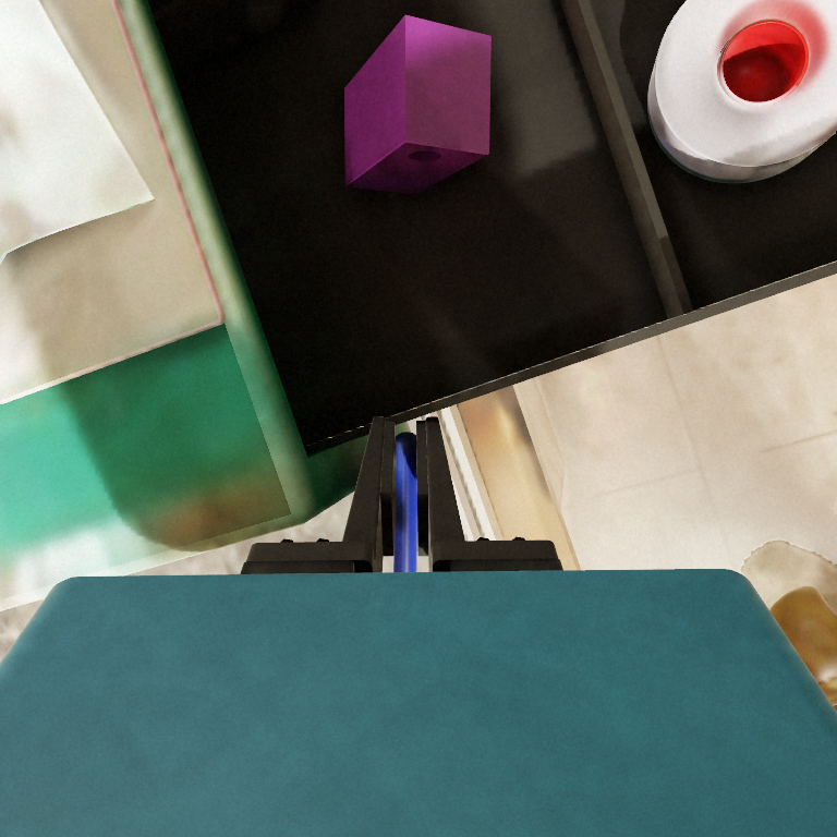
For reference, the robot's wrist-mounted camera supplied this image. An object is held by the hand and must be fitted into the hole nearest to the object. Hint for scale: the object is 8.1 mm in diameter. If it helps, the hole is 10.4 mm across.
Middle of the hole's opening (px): (424,156)
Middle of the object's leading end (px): (407,433)
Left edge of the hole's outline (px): (408,156)
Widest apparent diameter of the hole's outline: 33 px
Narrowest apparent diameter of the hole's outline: 10 px
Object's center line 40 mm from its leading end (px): (405,546)
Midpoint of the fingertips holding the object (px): (406,448)
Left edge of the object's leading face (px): (395,432)
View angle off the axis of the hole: 74°
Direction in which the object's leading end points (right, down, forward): [0.02, -0.99, -0.16]
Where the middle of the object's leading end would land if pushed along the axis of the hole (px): (407,159)
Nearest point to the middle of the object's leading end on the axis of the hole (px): (423,434)
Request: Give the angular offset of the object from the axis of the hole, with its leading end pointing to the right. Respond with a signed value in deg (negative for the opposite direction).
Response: 1
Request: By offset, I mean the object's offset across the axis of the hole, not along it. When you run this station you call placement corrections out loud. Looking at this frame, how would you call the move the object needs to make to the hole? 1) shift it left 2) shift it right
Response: 2
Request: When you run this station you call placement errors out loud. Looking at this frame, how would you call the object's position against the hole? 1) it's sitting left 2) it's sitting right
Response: 1
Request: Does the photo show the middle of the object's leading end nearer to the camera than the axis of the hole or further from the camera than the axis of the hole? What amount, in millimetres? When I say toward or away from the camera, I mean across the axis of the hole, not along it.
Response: Further, 4 mm
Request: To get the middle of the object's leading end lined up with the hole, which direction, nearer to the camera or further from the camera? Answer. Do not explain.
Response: Nearer
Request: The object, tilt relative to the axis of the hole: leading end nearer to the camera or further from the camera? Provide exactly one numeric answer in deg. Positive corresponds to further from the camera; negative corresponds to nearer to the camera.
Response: -3
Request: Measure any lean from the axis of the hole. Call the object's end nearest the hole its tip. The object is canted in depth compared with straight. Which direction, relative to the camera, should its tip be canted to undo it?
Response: Away from the camera
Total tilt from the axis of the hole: 3°
